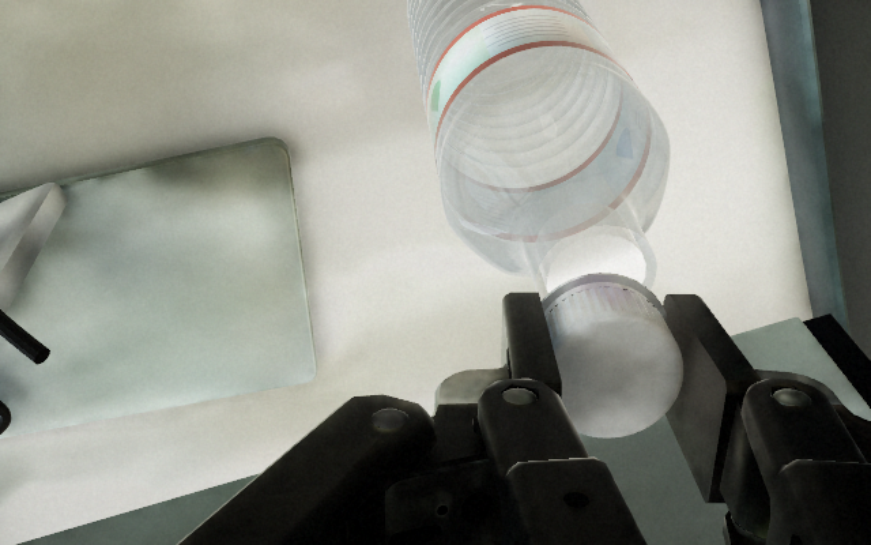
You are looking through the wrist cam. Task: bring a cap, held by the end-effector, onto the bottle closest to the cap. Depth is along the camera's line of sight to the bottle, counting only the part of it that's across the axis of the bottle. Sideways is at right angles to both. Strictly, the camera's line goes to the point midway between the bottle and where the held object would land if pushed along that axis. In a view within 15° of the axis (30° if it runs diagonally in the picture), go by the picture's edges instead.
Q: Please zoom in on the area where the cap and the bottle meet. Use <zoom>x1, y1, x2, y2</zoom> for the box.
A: <zoom>400, 140, 780, 520</zoom>
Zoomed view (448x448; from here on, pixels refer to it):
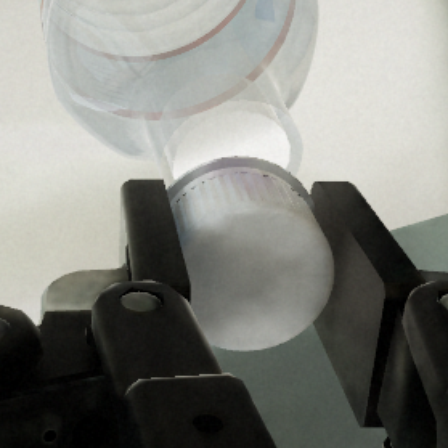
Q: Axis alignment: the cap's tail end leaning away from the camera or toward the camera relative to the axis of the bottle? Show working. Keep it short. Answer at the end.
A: Leading end at x=232, y=232
10 mm back along its center line: x=243, y=261
If it were straight, that would be at x=248, y=272
The difference has a component of 11.2 px toward the camera
At about 4.71 px/mm, that's 11.2 / 4.71 = 2.4 mm
Its tail end leans asin(2.4 / 10) = 14° that way, so its leading end points away from the camera
Answer: toward
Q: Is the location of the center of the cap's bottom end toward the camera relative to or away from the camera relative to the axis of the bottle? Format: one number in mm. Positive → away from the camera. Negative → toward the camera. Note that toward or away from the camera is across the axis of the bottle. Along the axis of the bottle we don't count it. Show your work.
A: Leading end at x=232, y=232, bottle at x=231, y=161
Gap along the axis ≈ 25.2 mm
Pushed straight on, it lands at x=198, y=144
Its miss has a component of 27.3 px toward the camera
Scale that way ≈ 4.29 px/mm
Offset = 27.3 / 4.29 = 6.4 mm
Answer: -6.4
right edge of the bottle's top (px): x=288, y=139
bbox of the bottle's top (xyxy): [172, 111, 290, 208]
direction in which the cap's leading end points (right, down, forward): [0.00, -0.38, 0.92]
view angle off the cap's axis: 28°
